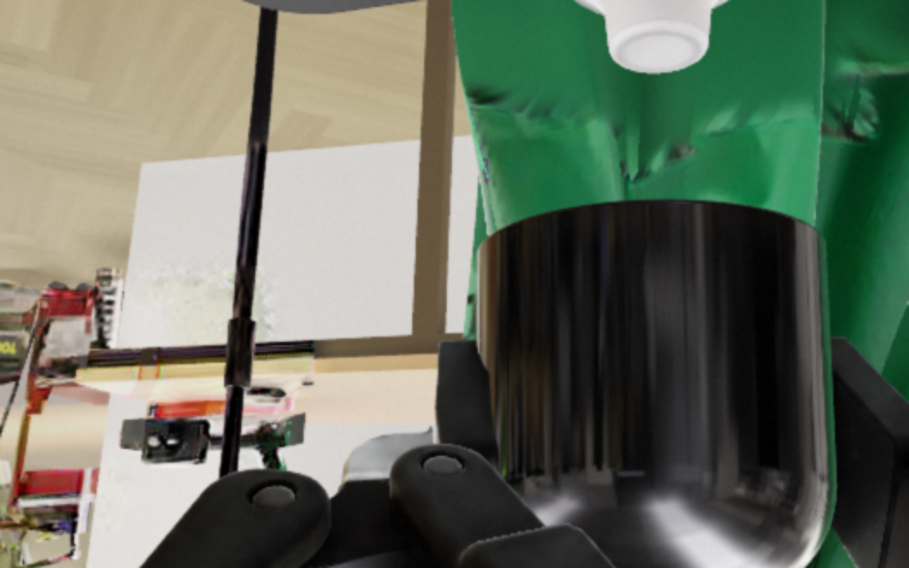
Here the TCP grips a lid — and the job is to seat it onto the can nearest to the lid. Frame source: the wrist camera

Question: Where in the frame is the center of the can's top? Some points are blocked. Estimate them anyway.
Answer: (658,52)
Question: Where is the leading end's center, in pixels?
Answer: (647,255)
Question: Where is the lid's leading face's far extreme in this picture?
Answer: (649,297)
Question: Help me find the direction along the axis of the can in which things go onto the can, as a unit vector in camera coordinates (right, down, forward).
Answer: [0.03, -0.96, 0.27]
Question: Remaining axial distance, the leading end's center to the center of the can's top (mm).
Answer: 32 mm
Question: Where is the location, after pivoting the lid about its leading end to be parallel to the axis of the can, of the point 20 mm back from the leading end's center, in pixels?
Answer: (649,381)
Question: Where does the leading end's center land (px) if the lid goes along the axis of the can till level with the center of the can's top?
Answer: (644,72)
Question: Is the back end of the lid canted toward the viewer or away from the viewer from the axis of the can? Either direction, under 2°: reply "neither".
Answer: neither
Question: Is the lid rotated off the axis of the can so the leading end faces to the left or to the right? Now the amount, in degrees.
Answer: 0°
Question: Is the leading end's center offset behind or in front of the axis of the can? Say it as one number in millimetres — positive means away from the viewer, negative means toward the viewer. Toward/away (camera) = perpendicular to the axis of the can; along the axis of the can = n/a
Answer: +7
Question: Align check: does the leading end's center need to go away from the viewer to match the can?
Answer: No
